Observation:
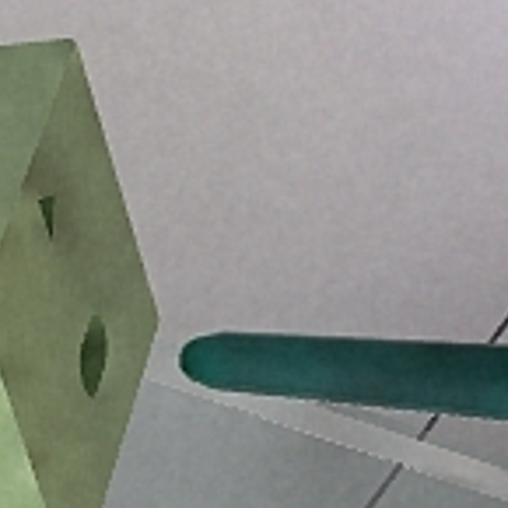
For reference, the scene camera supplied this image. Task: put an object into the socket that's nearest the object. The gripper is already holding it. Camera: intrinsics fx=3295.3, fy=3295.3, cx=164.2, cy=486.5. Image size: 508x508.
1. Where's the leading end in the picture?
(183, 357)
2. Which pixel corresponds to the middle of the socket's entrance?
(93, 355)
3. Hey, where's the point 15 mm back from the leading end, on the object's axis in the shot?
(364, 371)
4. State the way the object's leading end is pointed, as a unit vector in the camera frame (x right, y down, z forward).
[-0.95, -0.08, 0.29]
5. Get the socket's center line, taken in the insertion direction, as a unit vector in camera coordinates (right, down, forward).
[-0.95, 0.06, 0.30]
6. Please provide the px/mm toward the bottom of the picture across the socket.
12.4
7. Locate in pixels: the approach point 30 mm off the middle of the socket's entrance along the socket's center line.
(458, 329)
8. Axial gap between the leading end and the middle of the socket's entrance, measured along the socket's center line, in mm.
7.1 mm
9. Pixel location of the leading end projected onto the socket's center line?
(177, 349)
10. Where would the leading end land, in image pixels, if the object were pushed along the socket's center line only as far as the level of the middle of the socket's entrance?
(100, 363)
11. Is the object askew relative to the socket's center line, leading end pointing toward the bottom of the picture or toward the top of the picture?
Up
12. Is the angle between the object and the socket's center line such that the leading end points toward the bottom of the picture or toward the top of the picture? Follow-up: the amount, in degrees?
8.0° up
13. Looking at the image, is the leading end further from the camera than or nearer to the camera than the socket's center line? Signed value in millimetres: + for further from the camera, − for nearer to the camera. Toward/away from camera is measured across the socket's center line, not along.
1.7
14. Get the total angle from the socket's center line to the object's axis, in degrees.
8.0
